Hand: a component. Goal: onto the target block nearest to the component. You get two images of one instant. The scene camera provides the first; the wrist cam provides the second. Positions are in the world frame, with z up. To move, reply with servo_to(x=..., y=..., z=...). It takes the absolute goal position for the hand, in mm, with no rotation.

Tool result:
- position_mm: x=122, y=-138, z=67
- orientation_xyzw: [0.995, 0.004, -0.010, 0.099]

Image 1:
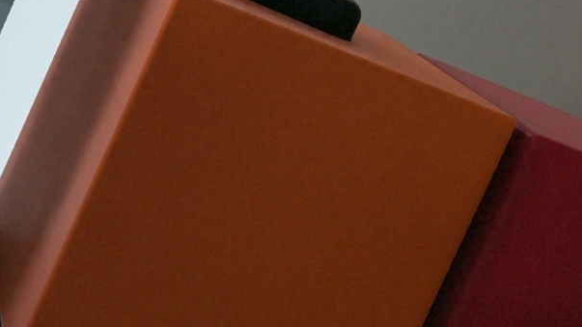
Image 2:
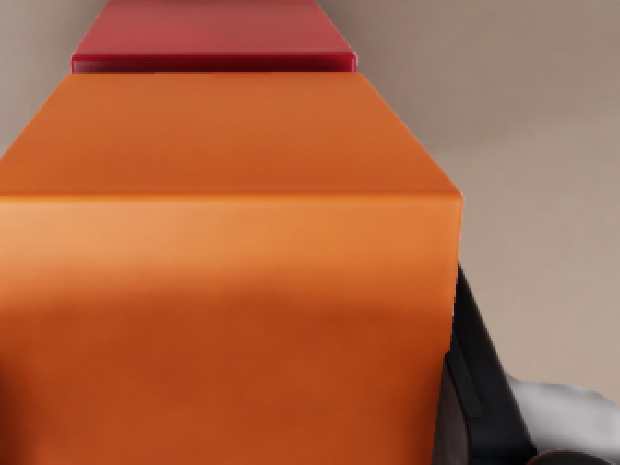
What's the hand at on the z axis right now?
67

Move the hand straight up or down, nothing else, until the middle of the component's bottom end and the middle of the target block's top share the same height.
servo_to(x=122, y=-138, z=64)

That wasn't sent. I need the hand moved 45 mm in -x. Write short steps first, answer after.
Now at x=122, y=-138, z=67
Move by x=-45, y=0, z=0
x: 122 - 45 = 77
y: -138 + 0 = -138
z: 67 + 0 = 67
Final answer: servo_to(x=77, y=-138, z=67)
